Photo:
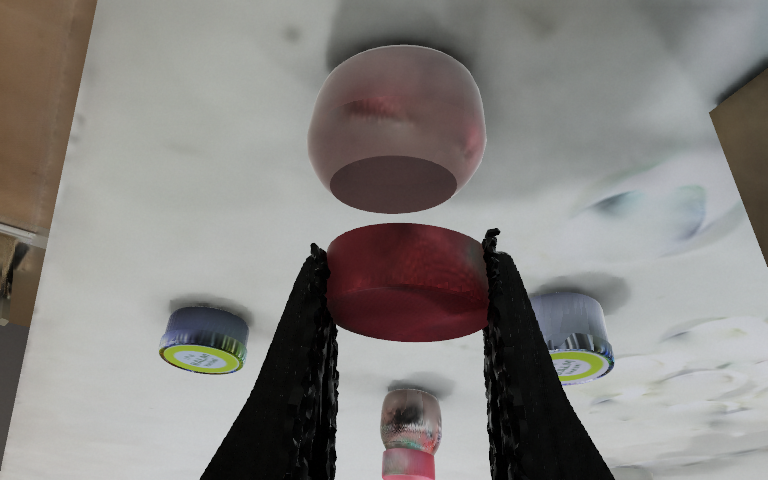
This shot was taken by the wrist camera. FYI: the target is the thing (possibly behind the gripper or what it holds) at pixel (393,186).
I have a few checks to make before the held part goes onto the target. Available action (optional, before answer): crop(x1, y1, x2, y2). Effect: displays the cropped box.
crop(240, 80, 550, 390)
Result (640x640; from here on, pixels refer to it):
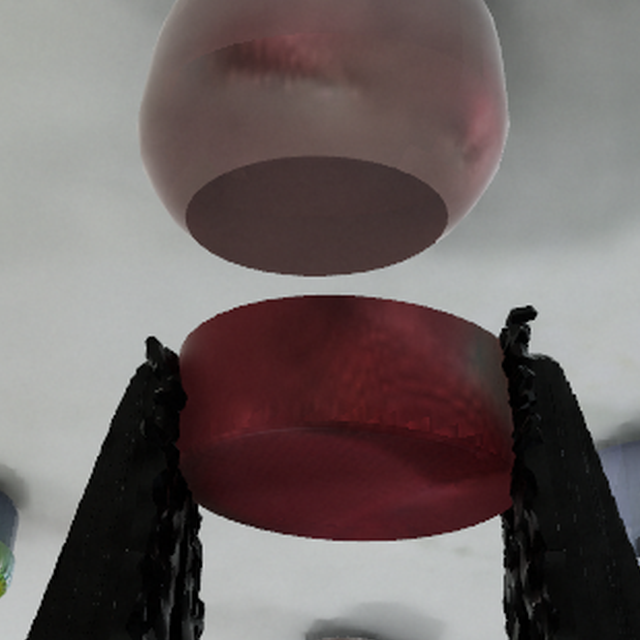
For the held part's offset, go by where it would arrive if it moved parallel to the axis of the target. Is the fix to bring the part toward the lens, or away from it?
Toward the lens, 5.5 mm.
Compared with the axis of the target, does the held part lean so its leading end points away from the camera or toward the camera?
Toward
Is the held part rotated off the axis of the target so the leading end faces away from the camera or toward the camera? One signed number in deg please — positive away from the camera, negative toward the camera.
-4
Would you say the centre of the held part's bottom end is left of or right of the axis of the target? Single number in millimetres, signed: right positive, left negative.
3.7
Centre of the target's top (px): x=316, y=220
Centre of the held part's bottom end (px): x=346, y=368
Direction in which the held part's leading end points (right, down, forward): [0.05, -0.87, 0.49]
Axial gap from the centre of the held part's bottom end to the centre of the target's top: 15.0 mm
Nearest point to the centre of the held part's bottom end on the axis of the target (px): x=311, y=337
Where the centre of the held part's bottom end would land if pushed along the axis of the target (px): x=349, y=253
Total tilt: 4 deg
